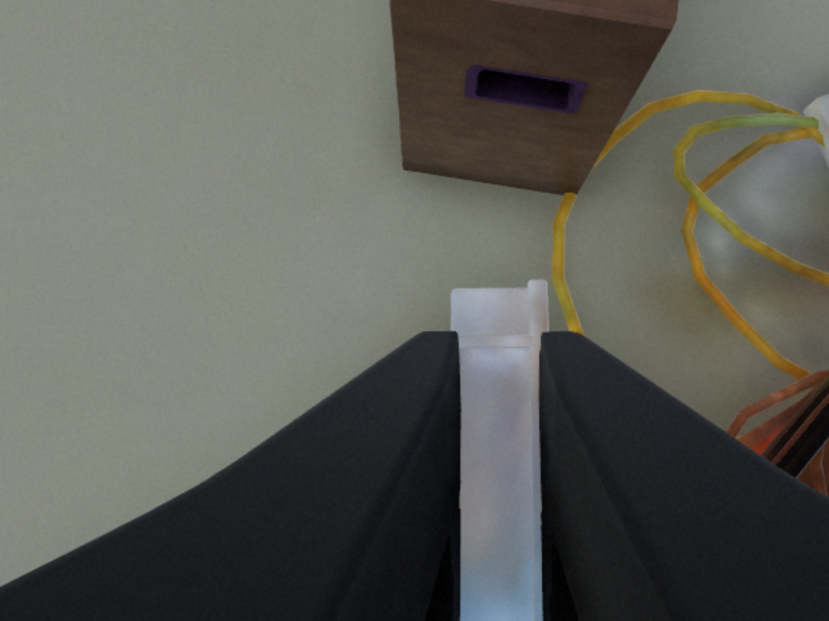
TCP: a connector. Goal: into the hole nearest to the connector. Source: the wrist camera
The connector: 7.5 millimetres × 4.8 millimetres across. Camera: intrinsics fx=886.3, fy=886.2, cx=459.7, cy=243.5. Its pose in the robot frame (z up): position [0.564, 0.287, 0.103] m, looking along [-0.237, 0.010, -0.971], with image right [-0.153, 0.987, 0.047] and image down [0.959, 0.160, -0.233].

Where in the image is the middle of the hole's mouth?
[523, 90]
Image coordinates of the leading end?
[499, 285]
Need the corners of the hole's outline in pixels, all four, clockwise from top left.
[478, 68], [576, 84], [566, 110], [474, 95]
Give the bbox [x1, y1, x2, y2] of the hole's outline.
[474, 68, 576, 110]
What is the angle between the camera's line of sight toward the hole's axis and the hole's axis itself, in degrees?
66 degrees
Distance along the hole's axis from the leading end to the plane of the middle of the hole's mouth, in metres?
0.0188 m
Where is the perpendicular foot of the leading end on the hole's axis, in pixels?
[493, 294]
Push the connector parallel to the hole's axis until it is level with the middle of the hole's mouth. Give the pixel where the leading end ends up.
[530, 69]
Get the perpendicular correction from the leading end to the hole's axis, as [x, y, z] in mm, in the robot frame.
[0.0, -0.1, -4.3]
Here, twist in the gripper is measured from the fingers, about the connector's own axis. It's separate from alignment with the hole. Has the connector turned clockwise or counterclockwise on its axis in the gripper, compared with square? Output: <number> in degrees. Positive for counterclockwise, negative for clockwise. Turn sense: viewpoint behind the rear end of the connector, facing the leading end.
1
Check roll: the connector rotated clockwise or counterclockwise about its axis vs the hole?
Counterclockwise
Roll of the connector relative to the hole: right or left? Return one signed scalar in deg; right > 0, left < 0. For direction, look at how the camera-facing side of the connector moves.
-6
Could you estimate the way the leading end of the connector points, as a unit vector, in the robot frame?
[-0.99, -0.15, -0.01]
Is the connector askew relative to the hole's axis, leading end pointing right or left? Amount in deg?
Left, 9 degrees
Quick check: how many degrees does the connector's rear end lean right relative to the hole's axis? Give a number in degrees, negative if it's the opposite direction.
9
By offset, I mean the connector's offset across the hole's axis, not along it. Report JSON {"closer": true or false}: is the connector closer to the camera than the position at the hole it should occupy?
{"closer": true}
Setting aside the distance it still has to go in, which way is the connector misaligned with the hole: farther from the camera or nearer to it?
Nearer
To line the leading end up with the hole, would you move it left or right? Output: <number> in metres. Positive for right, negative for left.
-0.0004
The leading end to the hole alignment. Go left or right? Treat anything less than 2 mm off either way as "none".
none
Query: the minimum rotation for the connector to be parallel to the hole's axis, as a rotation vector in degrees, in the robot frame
[0, 0, -9]
